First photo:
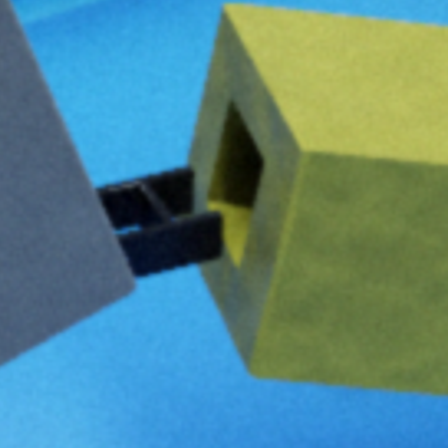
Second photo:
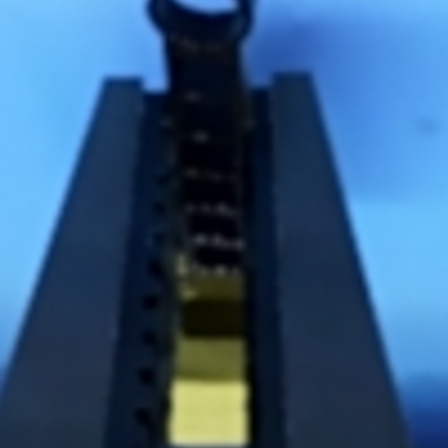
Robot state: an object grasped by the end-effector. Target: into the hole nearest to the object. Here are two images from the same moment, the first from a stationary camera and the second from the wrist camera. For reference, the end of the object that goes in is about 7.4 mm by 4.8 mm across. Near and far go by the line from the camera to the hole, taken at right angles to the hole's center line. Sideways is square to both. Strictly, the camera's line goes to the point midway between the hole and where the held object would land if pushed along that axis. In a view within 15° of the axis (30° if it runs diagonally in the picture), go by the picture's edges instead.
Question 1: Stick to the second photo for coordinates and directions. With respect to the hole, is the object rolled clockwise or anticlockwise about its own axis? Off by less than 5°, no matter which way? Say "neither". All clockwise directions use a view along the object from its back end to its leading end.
Clockwise
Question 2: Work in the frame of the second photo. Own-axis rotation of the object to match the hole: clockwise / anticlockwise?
Anticlockwise
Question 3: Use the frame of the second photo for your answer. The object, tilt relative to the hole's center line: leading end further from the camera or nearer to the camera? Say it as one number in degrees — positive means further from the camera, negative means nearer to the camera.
-9
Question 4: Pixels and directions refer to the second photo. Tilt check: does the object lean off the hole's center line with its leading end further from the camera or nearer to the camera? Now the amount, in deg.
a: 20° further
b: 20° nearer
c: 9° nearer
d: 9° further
c
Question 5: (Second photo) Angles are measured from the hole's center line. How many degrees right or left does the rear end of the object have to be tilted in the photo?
16° right.
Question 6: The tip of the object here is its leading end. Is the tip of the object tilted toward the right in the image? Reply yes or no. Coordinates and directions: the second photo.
yes
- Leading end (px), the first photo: (206, 211)
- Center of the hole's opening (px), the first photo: (234, 182)
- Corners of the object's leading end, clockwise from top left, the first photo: (189, 163), (223, 214), (222, 259), (188, 207)
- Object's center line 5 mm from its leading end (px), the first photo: (151, 224)
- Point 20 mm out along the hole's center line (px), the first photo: (6, 159)
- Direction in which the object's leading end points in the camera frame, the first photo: [0.95, -0.22, 0.20]
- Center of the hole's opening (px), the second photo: (236, 299)
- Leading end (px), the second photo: (221, 276)
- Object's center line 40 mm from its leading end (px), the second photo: (206, 41)
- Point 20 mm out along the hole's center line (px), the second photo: (266, 247)
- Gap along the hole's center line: 2.6 mm
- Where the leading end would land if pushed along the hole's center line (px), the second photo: (218, 282)
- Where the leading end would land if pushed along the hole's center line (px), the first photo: (235, 214)
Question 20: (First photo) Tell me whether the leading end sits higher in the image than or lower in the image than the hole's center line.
Lower
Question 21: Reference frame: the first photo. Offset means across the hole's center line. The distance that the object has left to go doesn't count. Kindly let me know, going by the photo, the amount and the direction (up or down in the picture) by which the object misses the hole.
Down, 2.7 mm
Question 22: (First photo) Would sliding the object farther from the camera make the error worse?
No
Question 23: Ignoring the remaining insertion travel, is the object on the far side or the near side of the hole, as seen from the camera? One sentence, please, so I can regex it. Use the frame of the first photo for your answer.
It is on the near side.
